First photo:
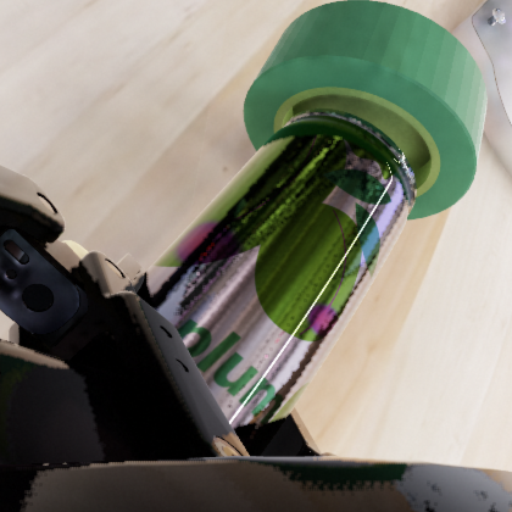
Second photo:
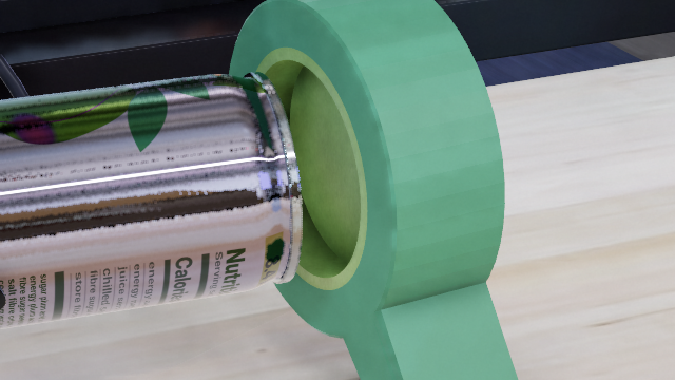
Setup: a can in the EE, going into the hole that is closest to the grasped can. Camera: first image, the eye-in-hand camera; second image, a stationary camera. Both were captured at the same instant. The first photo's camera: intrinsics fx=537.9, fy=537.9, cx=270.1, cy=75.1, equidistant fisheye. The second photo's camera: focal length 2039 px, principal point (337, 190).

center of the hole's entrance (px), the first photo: (354, 151)
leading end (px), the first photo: (345, 170)
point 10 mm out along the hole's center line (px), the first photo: (345, 173)
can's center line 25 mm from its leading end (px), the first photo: (309, 221)
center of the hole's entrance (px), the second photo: (304, 169)
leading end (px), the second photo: (272, 177)
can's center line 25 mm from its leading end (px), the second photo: (172, 190)
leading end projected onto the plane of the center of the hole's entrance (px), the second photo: (303, 170)
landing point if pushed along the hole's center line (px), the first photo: (353, 151)

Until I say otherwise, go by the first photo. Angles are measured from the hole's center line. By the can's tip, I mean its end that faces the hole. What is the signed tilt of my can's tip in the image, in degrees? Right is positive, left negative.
11°

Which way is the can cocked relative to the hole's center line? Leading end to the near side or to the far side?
far side

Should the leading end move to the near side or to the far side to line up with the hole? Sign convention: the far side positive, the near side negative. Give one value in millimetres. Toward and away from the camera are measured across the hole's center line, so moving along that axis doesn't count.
0

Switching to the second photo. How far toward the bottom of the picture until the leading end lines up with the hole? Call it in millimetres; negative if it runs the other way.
0
